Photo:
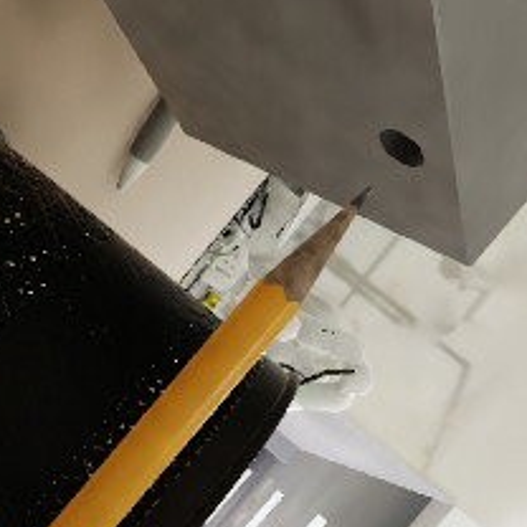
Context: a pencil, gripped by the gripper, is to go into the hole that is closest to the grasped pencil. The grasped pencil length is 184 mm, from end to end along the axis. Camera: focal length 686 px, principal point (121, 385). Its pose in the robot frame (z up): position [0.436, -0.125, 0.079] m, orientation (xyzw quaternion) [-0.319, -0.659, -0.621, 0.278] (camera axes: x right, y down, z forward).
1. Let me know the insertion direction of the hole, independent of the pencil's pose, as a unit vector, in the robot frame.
[-1.00, 0.00, 0.00]
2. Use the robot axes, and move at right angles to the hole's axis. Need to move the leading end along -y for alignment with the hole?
no
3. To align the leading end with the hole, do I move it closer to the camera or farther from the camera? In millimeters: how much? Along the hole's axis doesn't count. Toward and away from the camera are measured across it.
2.7 mm farther
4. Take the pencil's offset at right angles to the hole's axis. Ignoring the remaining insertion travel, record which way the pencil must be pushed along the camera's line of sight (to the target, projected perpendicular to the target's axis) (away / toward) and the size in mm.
Away, 2.7 mm
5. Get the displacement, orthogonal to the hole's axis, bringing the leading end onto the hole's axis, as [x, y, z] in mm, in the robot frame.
[0.0, 2.7, -0.2]
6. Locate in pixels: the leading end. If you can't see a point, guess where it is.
(370, 187)
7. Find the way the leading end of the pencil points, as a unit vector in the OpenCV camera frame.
[0.65, -0.76, -0.02]
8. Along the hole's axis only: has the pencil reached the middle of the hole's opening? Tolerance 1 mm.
no
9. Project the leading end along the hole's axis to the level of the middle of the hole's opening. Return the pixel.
(408, 142)
